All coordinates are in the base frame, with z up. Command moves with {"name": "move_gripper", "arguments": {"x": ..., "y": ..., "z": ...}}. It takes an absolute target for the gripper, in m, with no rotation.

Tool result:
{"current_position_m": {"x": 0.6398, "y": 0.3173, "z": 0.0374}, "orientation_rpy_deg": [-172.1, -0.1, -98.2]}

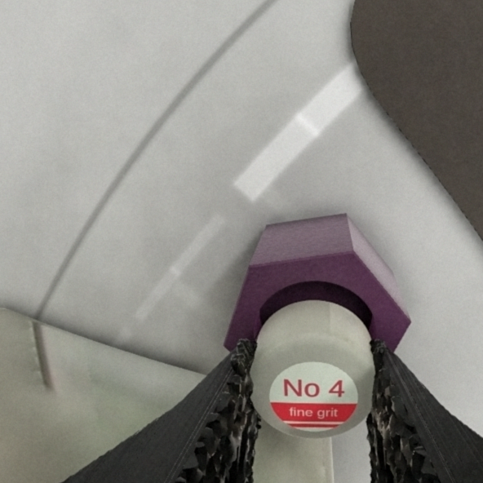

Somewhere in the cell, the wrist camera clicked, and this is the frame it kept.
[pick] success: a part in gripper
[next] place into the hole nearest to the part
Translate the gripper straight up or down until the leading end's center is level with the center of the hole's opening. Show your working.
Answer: Now at {"x": 0.6398, "y": 0.3173, "z": 0.0374}
Move by {"x": 0.0000, "y": 0.0000, "z": -0.0026}
x: 0.6398 + 0.0000 = 0.6398
y: 0.3173 + 0.0000 = 0.3173
z: 0.0374 - 0.0026 = 0.0348
So: {"name": "move_gripper", "arguments": {"x": 0.6398, "y": 0.3173, "z": 0.0348}}
